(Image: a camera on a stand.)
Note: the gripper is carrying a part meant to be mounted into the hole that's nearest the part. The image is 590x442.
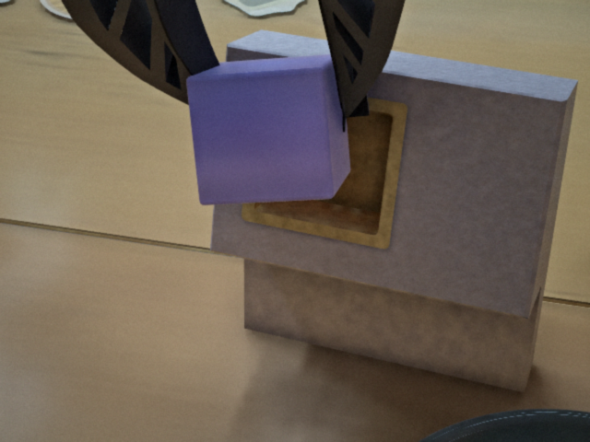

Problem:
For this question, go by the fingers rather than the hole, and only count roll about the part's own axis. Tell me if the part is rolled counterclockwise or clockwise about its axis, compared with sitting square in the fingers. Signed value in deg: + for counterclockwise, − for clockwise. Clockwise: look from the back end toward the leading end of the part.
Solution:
-1

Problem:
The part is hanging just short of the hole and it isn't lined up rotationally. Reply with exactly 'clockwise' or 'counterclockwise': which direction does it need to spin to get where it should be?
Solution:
clockwise

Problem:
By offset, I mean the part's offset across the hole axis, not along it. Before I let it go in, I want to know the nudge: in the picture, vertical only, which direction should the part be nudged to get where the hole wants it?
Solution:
Down

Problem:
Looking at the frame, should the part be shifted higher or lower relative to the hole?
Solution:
Lower

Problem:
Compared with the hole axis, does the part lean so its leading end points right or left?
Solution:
left

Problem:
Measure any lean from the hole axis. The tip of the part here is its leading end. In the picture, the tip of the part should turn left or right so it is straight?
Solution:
right

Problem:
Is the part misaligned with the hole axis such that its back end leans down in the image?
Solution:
no

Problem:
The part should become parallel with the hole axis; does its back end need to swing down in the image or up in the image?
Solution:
down

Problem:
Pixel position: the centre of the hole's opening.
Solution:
(321, 164)

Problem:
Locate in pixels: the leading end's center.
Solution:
(284, 117)

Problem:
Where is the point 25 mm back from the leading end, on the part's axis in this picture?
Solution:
(262, 135)

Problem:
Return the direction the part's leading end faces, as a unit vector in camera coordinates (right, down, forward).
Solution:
[0.18, -0.24, 0.96]

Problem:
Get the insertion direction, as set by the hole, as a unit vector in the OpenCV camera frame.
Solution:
[0.31, -0.28, 0.91]

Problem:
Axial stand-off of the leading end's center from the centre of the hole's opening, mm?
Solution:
4.9 mm

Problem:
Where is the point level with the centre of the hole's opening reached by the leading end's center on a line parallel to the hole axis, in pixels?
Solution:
(290, 113)

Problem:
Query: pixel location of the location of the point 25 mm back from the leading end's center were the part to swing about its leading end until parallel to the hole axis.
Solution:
(247, 141)
